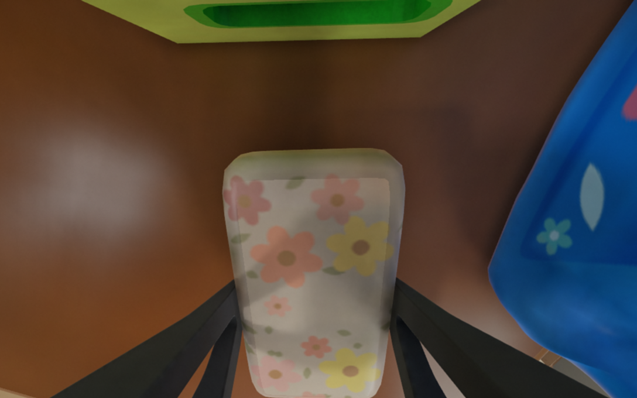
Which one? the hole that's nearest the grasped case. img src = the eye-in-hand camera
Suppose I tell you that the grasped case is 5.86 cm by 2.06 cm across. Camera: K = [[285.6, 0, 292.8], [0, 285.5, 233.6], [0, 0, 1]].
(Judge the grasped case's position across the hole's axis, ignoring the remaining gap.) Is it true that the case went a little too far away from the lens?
No

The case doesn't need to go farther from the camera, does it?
Yes, it does.

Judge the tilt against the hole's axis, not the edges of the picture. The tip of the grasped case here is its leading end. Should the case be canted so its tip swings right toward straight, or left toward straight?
Right
